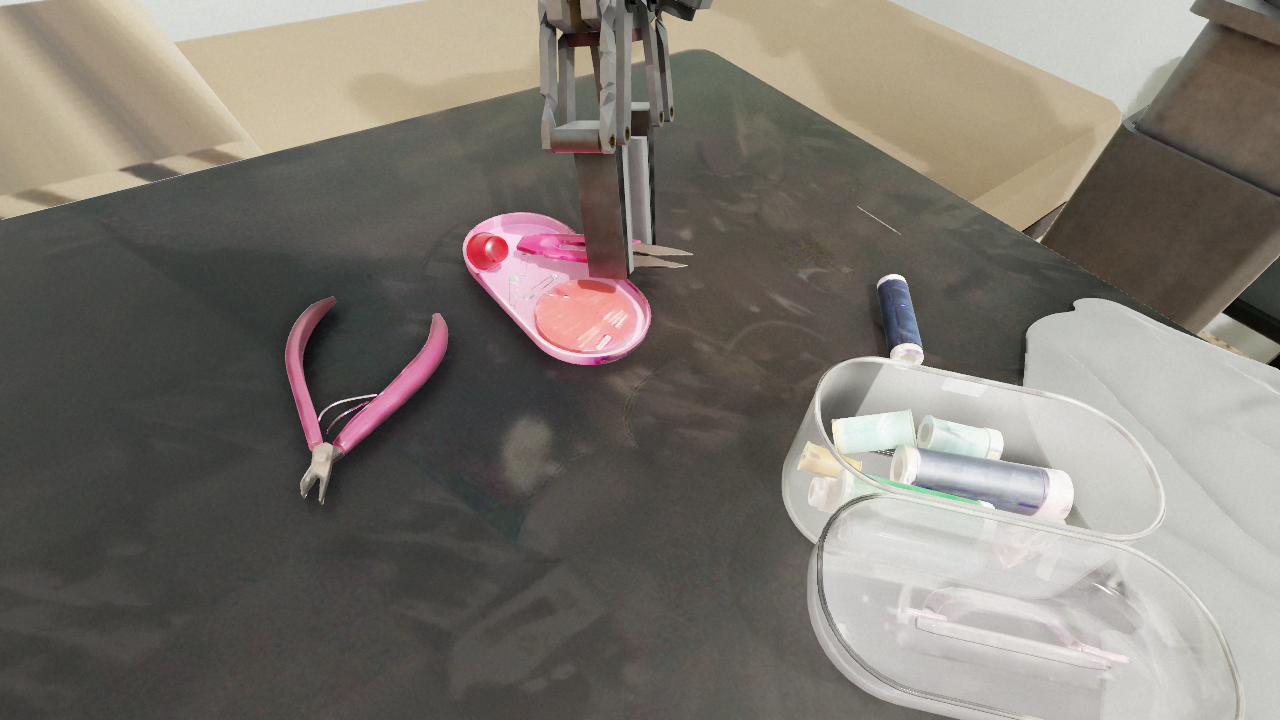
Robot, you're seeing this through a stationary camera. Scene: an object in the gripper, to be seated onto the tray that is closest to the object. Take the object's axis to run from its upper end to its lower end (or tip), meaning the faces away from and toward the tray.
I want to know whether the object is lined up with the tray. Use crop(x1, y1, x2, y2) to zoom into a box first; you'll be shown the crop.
crop(390, 60, 860, 530)
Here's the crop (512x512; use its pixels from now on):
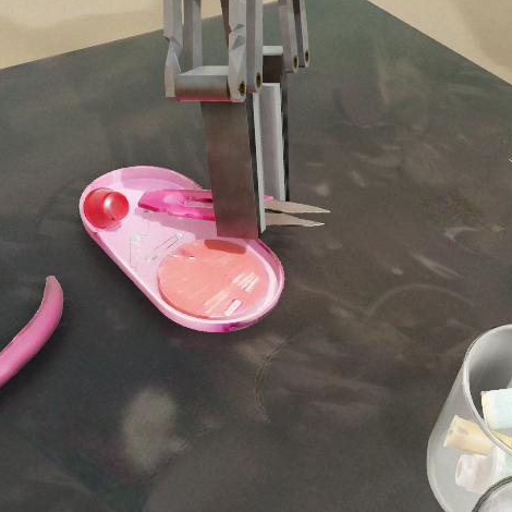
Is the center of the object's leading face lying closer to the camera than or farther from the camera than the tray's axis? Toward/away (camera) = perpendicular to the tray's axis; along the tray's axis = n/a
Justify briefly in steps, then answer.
Lower end at (231, 209), tray at (179, 236)
Gap along the axis ≈ 11.8 mm
Pushed straight on, it lands at (229, 228)
Its miss has a component of 11.9 px farther from the camera
Scale that way ≈ 1.32 px/mm
Offset = 11.9 / 1.32 = 9.0 mm
Final answer: Farther
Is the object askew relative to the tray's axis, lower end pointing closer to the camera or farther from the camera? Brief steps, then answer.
Lower end at (231, 209)
10 mm back along its center line: (228, 192)
If it were straight, that would be at (232, 193)
The difference has a component of 1.5 px farther from the camera
At about 1.29 px/mm, that's 1.5 / 1.29 = 1.2 mm
Its upper end leans asin(1.2 / 10) = 7° that way, so its lower end points closer to the camera
Final answer: Closer
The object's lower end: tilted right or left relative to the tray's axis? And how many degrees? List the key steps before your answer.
Lower end at (231, 209)
10 mm back along its center line: (228, 192)
If it were straight, that would be at (232, 193)
The difference has a component of 3.8 px left
At about 2.08 px/mm, that's 3.8 / 2.08 = 1.8 mm
Its upper end leans asin(1.8 / 10) = 10° that way, so its lower end points right
Final answer: Right, 10 degrees
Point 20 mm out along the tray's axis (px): (180, 204)
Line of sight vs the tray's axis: 49 degrees
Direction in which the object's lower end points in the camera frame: [0.08, 0.75, 0.66]
